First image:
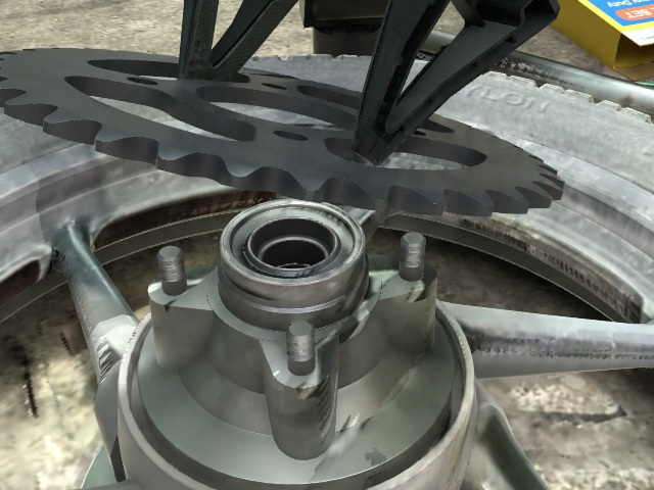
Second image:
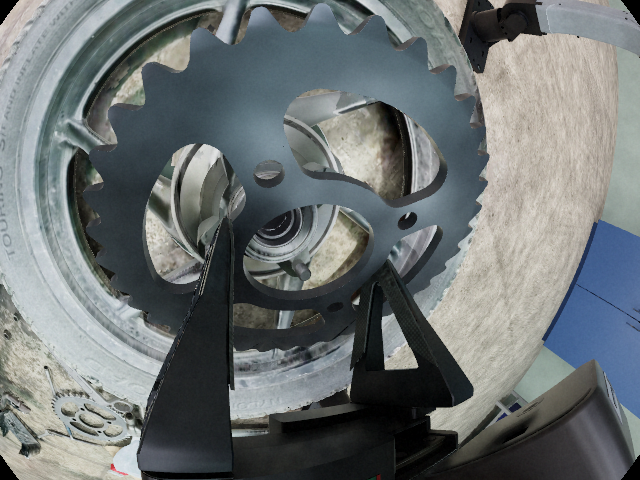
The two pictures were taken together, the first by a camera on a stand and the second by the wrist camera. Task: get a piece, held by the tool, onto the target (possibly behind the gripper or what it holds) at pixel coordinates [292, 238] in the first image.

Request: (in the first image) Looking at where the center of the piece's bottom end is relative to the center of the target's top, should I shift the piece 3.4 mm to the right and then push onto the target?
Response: Not yet. Tilt the piece's back end 13 degrees to the left and 18 degrees toward the viewer, pivoting on its leading end. Then make that move, and slide it straight on.
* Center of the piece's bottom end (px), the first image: (277, 124)
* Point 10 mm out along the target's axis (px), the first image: (291, 216)
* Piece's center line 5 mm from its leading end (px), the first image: (280, 109)
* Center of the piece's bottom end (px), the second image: (308, 250)
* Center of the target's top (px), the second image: (276, 222)
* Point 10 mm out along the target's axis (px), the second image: (280, 227)
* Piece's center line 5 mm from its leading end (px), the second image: (310, 258)
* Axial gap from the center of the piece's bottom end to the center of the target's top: 48.6 mm
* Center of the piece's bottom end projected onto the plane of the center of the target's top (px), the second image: (281, 220)
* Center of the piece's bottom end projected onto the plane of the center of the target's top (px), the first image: (283, 238)
